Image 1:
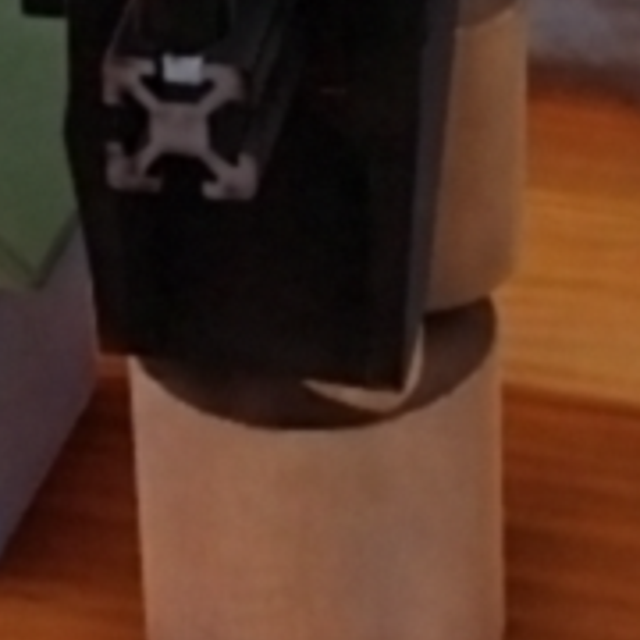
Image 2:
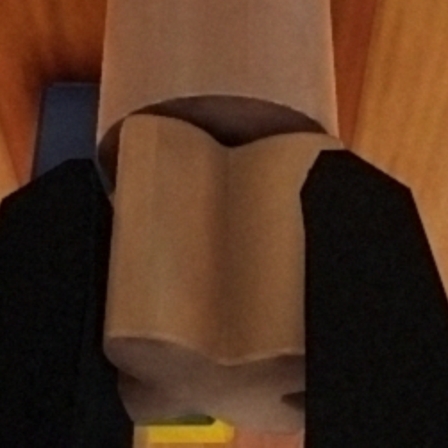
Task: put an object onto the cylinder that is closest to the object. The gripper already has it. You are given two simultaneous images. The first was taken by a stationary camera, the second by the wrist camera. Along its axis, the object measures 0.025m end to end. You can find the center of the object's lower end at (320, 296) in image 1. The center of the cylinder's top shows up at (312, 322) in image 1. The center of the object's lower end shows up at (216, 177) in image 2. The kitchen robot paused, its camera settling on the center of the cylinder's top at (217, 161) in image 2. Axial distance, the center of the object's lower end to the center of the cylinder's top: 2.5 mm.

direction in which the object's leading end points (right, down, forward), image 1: [0.07, 0.82, 0.57]
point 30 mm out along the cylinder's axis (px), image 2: (215, 417)
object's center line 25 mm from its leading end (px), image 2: (211, 389)
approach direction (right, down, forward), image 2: [0.02, -0.80, 0.59]
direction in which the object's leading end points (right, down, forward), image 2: [0.03, -0.79, 0.61]
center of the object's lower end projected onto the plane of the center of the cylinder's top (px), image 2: (217, 158)
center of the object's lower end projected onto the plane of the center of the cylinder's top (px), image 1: (321, 323)
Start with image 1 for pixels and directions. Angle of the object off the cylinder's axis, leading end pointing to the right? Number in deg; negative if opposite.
-1
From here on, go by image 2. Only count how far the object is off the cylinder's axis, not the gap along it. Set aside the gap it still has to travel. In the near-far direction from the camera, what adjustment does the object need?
Move it farther from the camera.
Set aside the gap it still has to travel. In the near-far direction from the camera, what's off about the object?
It's too near the camera.
